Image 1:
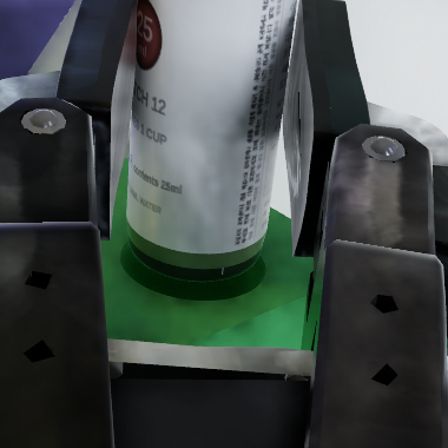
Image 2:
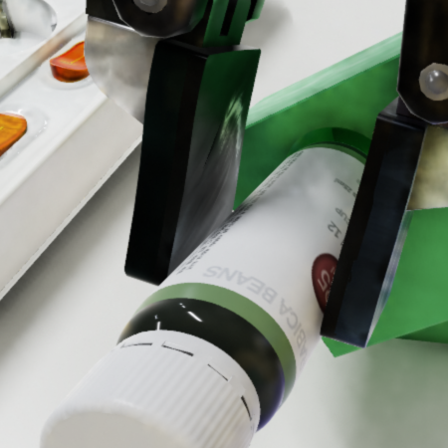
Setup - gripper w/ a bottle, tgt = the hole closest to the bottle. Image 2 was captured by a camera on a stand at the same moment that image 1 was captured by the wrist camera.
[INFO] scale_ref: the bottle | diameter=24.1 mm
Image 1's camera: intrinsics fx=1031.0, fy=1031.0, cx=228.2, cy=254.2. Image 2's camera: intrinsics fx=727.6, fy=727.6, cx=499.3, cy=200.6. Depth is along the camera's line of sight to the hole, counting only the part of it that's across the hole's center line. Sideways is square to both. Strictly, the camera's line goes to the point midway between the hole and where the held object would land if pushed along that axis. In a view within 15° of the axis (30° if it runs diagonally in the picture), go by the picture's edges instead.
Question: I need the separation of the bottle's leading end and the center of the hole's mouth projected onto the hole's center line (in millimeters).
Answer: 2 mm

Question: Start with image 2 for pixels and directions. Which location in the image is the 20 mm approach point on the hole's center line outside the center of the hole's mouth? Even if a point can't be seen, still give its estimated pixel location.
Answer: (306, 228)

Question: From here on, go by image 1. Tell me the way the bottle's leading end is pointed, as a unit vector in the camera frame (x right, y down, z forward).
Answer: [-0.10, 0.85, 0.52]

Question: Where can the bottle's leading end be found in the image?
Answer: (194, 251)

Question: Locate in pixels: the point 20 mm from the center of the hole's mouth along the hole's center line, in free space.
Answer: (205, 156)

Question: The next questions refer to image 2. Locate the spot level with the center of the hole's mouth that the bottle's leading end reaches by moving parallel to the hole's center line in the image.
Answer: (341, 185)

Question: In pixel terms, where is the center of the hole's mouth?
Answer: (341, 183)

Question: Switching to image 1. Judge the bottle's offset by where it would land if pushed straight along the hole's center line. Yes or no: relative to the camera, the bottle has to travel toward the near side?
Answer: Yes

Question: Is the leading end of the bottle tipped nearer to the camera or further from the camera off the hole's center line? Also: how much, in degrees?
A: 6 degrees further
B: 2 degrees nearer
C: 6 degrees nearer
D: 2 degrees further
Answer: D

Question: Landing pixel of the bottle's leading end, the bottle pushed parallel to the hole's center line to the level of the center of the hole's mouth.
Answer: (193, 259)

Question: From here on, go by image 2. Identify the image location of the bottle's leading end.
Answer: (338, 188)

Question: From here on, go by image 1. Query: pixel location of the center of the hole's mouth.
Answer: (193, 261)

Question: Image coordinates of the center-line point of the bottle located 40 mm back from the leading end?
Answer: (214, 29)

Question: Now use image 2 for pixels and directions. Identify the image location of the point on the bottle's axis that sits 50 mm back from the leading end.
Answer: (234, 326)

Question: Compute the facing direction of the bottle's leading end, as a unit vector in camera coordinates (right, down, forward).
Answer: [0.11, -0.43, 0.90]

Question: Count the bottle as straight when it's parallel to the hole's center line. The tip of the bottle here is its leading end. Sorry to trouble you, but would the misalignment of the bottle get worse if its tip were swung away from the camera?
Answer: Yes

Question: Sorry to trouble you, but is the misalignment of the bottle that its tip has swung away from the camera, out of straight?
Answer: Yes
